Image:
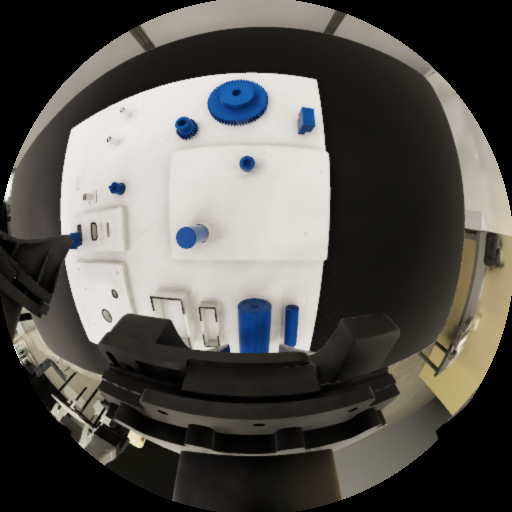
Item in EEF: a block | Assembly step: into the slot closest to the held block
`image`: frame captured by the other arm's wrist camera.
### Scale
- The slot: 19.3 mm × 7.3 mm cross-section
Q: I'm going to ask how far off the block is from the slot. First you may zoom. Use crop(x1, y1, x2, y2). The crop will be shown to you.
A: crop(40, 190, 140, 290)
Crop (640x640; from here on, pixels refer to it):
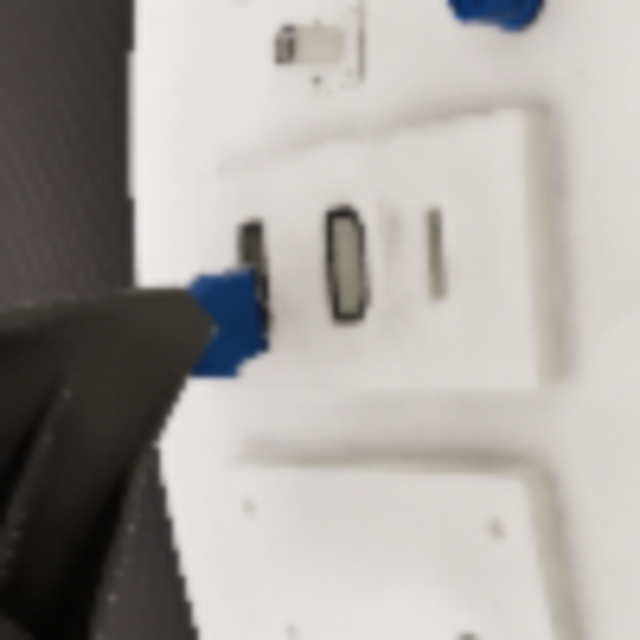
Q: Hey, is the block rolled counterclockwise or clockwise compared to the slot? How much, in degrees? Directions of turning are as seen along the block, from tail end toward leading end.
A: Hard to tell from this view: somewhere between 15° clockwise and 20° counterclockwise. I'd look again from closer, or from another side.
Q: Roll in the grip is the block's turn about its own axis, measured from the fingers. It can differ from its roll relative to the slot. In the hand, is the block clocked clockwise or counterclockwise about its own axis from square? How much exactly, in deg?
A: Unclear from this view: probably between 29° clockwise and 5° counterclockwise. A closer look or another angle would help.
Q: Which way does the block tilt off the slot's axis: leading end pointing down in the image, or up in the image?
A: Up
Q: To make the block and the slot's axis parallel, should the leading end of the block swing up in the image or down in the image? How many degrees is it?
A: Down, 10°
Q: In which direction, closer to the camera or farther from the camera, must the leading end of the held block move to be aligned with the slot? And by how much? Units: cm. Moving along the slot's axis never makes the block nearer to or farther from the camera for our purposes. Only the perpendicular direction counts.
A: Can't tell exactly from this view: probably between 0.30 cm farther and 1.50 cm farther. A closer look or another angle would help.
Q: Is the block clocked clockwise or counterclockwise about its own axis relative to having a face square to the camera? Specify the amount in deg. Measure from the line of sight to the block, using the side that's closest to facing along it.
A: Unclear from this view: probably between 46° clockwise and 12° clockwise. A closer look or another angle would help.
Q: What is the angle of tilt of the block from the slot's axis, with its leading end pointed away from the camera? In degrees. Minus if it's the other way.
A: -1
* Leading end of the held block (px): (255, 307)
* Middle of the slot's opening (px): (253, 277)
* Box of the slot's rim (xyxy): [242, 231, 265, 323]
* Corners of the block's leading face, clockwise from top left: (241, 263), (256, 265), (270, 350), (254, 346)
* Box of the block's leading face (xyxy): [241, 263, 270, 350]
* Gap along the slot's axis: 0.75 cm
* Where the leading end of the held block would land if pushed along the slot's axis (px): (280, 302)
